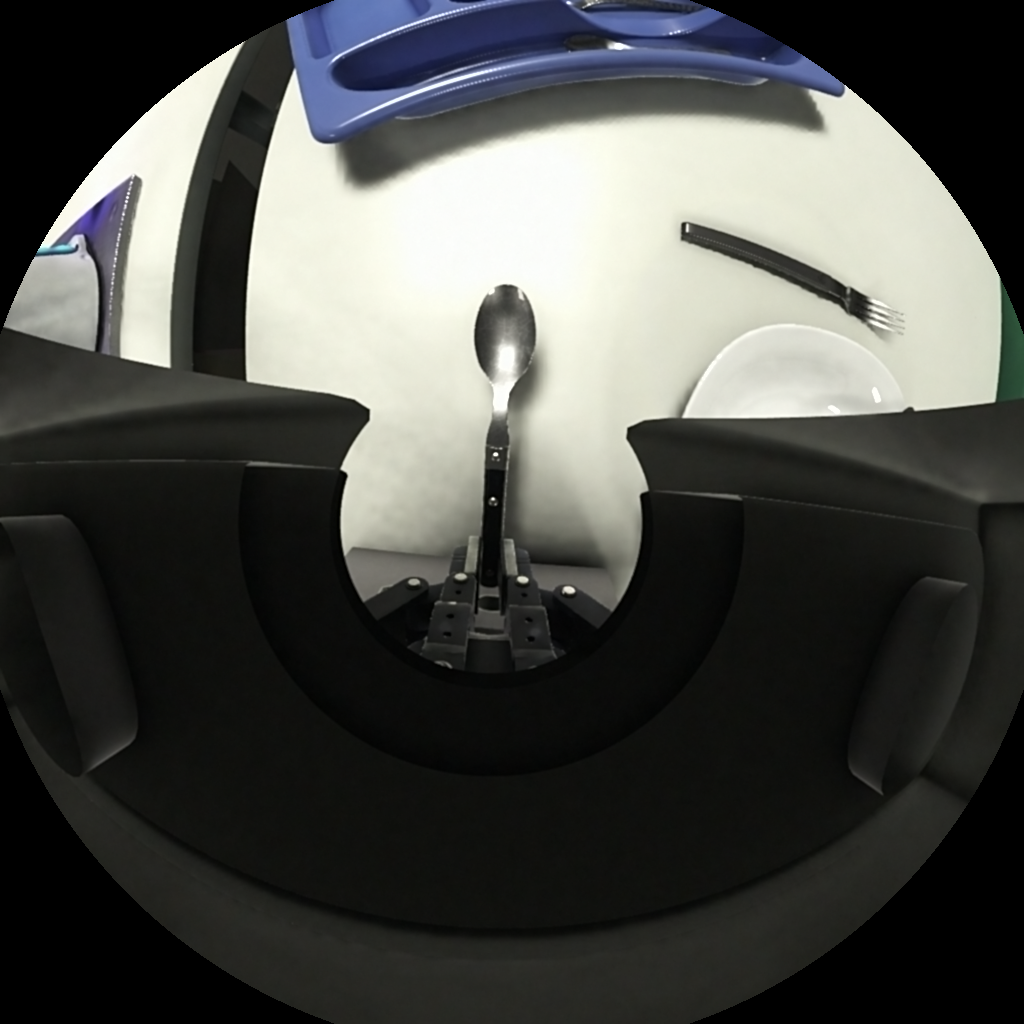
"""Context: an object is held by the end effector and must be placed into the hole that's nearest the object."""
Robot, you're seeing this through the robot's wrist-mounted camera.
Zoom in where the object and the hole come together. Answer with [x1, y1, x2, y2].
[420, 490, 560, 630]
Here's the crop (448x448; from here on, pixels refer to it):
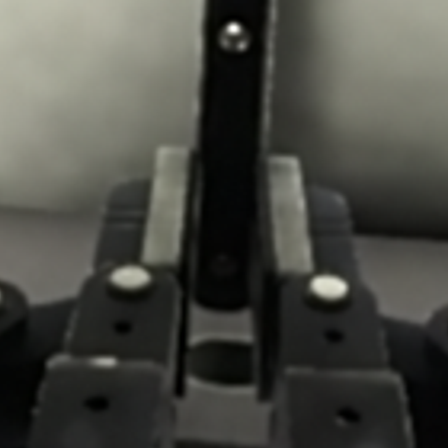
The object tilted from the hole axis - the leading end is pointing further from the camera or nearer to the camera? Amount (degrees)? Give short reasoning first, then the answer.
If it were straight, the object would be seen about 54° from end-on
It's seen about 54° from end-on
Its rear end leans 54 - 54 = 0°
Answer: 0 deg
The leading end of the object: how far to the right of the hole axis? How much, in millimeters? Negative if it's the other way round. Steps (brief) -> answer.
Leading end at [221, 310], hole at [229, 362]
Gap along the axis ≈ 9.5 mm
Pushed straight in, it lands at [219, 354]
Its miss has a component of 10.4 px to the left
Scale that way ≈ 5.73 px/mm
Offset = 10.4 / 5.73 = 1.8 mm
Answer: -1.8
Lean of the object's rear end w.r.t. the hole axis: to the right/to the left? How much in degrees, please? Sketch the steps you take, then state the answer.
Leading end at [221, 310]
50 mm back along its center line: [236, 40]
If it were straight, that would be at [235, 40]
The difference has a component of 0.3 px to the right
At about 6.59 px/mm, that's 0.3 / 6.59 = 0.0 mm
Its rear end leans asin(0.0 / 50) = 0° that way
Answer: 0 deg
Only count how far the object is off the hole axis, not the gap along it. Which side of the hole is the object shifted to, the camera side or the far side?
The far side, 2.2 mm.
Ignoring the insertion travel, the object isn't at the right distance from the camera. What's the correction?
Bring it closer to the camera.
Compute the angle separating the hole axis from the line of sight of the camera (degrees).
52
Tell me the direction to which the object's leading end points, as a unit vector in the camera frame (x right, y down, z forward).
[-0.07, 0.91, 0.40]
